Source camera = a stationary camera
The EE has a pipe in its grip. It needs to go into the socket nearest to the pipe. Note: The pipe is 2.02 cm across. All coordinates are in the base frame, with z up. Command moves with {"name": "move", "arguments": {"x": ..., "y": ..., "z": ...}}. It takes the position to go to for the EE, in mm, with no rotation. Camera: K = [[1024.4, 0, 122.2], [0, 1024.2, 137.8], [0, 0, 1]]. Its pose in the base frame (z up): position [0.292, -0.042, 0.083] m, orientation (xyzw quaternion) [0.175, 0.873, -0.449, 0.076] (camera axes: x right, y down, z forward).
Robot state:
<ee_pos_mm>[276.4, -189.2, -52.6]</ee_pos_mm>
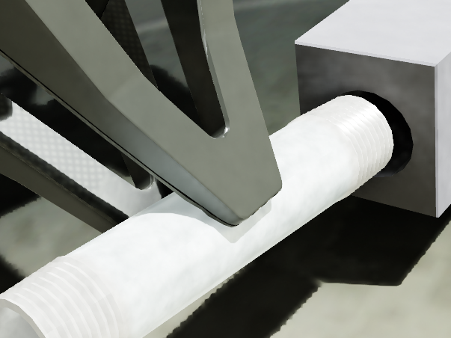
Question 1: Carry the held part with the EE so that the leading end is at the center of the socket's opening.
{"name": "move", "arguments": {"x": 273.5, "y": -189.7, "z": -54.2}}
